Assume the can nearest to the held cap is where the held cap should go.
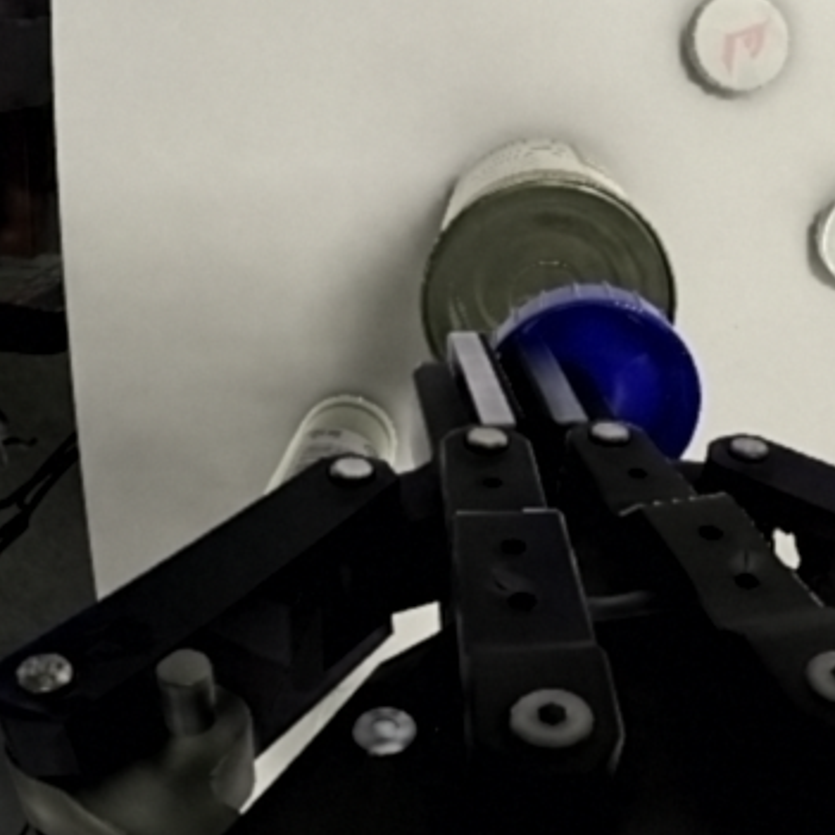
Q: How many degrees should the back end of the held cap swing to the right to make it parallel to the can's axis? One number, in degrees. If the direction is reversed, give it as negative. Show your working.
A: Leading end at (584,381)
10 mm back along its center line: (588,404)
If it were straight, that would be at (588,402)
The difference has a component of 0.0 px to the left
At about 5.72 px/mm, that's 0.0 / 5.72 = 0.0 mm
Its back end leans asin(0.0 / 10) = 0° that way
So: 0
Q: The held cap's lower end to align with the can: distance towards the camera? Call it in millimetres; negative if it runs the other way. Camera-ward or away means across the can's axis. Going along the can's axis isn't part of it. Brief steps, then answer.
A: Leading end at (584,381), can at (549,306)
Gap along the axis ≈ 98.2 mm
Pushed straight in, it lands at (558,257)
Its miss has a component of 46.7 px nearer to the camera
Scale that way ≈ 3.4 px/mm
Offset = 46.7 / 3.4 = 13.7 mm
So: -13.7
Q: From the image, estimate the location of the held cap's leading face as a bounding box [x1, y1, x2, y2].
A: [480, 281, 687, 473]
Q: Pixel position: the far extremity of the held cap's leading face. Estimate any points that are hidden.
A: (597,472)
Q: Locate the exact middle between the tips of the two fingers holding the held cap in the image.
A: (489,388)
